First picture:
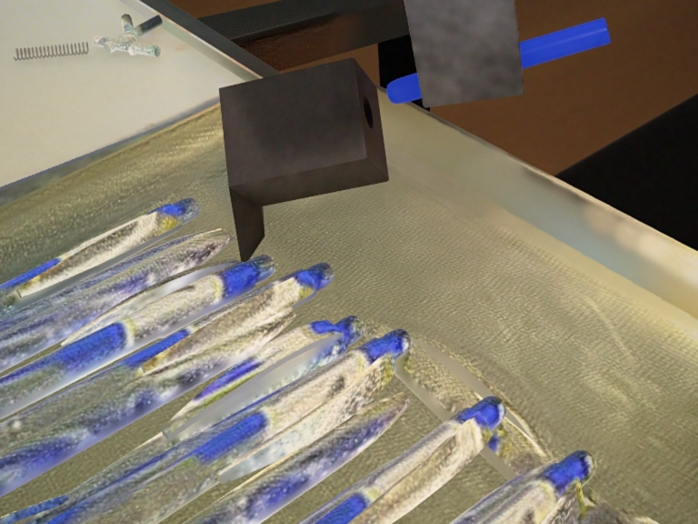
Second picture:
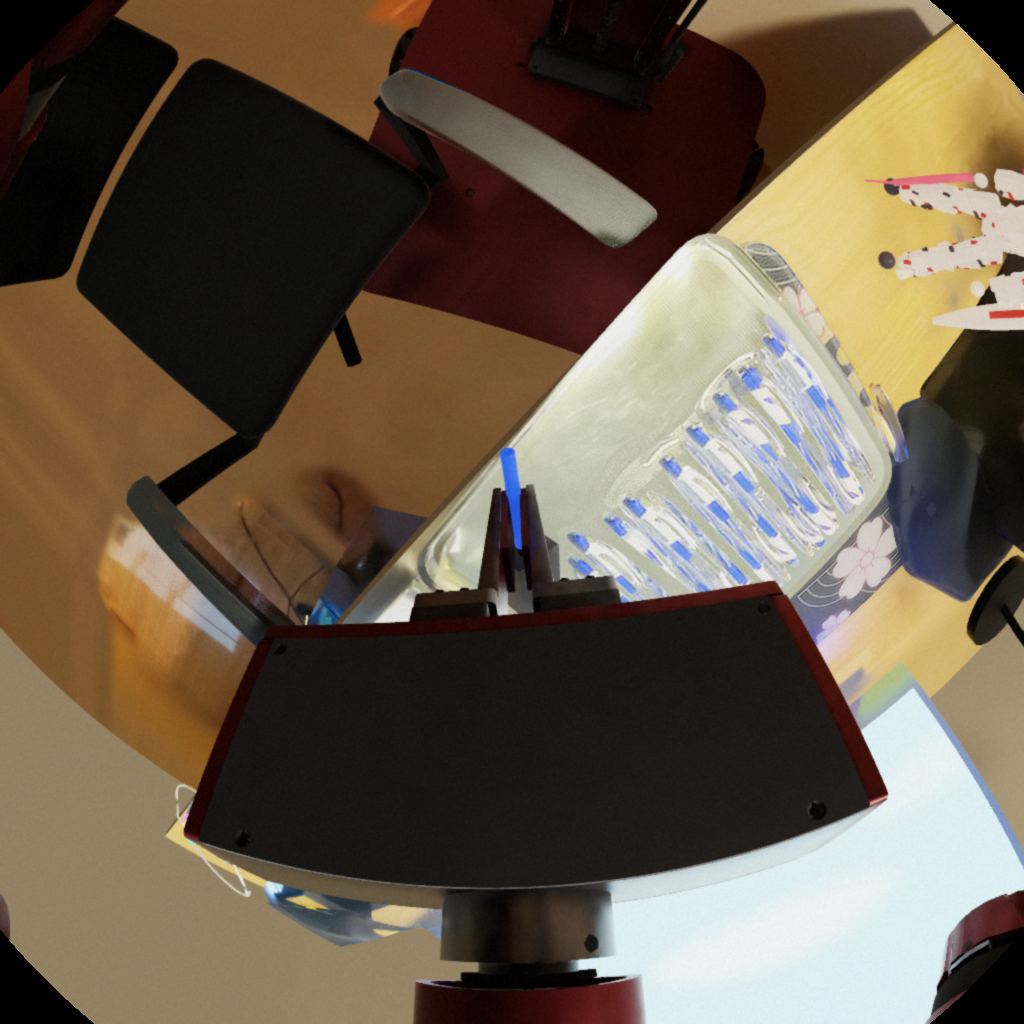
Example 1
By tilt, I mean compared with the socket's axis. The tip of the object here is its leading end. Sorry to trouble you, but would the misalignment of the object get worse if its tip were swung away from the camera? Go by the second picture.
Yes

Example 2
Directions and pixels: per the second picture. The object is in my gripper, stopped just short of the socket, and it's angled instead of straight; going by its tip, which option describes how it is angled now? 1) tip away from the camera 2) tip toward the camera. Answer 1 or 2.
1

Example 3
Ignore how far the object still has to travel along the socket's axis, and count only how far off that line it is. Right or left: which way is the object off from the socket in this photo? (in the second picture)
It's off to the left.

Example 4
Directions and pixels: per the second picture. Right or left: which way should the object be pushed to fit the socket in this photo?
It should be pushed to the right.

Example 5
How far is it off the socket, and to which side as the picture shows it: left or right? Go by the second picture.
2.1 mm to the left

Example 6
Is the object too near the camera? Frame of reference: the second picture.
Yes
